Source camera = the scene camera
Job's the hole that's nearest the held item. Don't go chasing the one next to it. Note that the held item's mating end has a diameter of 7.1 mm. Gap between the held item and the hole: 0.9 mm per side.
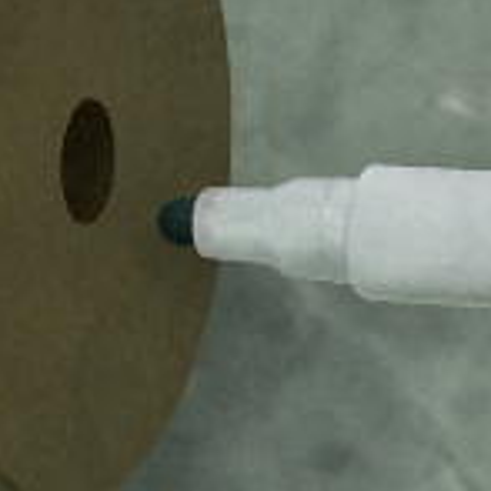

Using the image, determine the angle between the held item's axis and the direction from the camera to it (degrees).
66.9
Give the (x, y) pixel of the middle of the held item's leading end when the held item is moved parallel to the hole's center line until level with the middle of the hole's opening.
x=81, y=215
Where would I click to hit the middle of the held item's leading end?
x=158, y=219
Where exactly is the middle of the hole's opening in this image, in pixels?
x=88, y=161
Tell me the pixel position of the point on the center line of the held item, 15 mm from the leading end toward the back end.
x=360, y=231
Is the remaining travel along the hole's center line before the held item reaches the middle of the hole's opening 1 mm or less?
no
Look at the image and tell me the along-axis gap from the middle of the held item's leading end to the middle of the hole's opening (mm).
6
